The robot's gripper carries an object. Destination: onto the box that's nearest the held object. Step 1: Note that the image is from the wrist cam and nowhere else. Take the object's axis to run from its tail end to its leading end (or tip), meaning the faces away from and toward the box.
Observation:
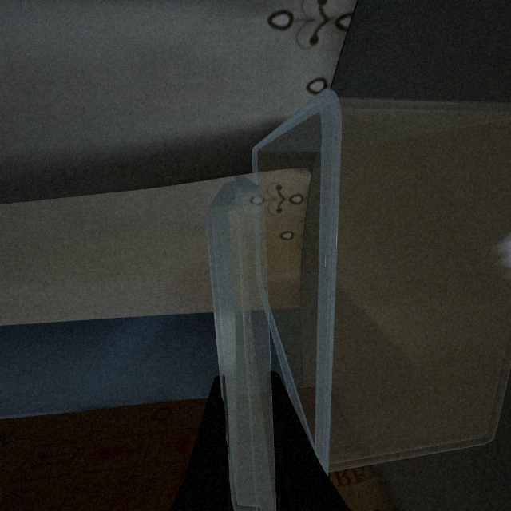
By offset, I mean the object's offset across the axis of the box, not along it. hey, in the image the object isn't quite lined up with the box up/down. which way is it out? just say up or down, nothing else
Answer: down

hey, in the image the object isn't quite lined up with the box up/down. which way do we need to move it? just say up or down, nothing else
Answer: up

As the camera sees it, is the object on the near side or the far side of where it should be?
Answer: the far side

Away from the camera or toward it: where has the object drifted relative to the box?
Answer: Away from it

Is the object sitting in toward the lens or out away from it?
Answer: out

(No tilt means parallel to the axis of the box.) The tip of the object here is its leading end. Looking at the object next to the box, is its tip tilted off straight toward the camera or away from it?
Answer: Its tip is tilted off toward the camera.

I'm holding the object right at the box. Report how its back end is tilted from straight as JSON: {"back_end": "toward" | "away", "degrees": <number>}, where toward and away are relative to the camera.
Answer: {"back_end": "away", "degrees": 2}

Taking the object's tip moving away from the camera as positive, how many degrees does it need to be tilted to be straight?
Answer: 2°
